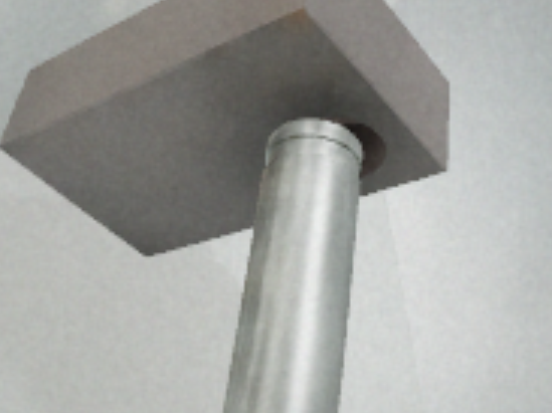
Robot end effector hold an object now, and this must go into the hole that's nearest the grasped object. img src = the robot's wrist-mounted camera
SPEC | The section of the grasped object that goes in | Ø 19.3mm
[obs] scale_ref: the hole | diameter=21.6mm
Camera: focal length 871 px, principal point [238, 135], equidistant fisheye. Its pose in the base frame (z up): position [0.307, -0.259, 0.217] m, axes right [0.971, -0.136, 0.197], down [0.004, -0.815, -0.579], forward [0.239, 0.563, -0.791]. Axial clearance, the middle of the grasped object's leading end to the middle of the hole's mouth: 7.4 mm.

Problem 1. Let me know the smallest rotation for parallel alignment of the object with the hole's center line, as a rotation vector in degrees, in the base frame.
[0, 0, -1]
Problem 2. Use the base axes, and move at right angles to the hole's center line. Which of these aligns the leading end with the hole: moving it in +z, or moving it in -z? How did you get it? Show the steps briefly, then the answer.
Move right ≈ 4.5 mm, along [0.93, -0.30, 0.20]
Move away from the camera ≈ 9.7 mm, along [0.19, -0.06, -0.98]
z: 4.5 × 0.2 + 9.7 × -0.98 = -8.6 mm
Answer: -z
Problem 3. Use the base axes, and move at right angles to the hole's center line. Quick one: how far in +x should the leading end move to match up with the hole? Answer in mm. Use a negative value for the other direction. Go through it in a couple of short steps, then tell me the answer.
Move right ≈ 4.5 mm, along [0.93, -0.30, 0.20]
Move away from the camera ≈ 9.7 mm, along [0.19, -0.06, -0.98]
x: 4.5 × 0.93 + 9.7 × 0.19 = 6.0 mm
Answer: 6.0
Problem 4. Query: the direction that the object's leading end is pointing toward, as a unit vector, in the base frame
[0.29, 0.96, 0.00]
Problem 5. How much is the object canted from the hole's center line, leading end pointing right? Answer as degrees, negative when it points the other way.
-1
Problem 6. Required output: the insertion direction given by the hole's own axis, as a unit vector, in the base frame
[0.30, 0.95, 0.00]
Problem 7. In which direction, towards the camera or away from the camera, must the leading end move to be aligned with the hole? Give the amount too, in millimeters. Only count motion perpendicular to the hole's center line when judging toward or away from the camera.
9.7 mm away
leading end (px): [315, 146]
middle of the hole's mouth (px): [336, 149]
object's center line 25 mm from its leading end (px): [302, 252]
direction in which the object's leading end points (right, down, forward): [0.15, -0.78, 0.61]
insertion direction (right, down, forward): [0.17, -0.78, 0.61]
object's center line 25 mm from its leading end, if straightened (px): [300, 252]
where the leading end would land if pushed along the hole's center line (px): [319, 118]
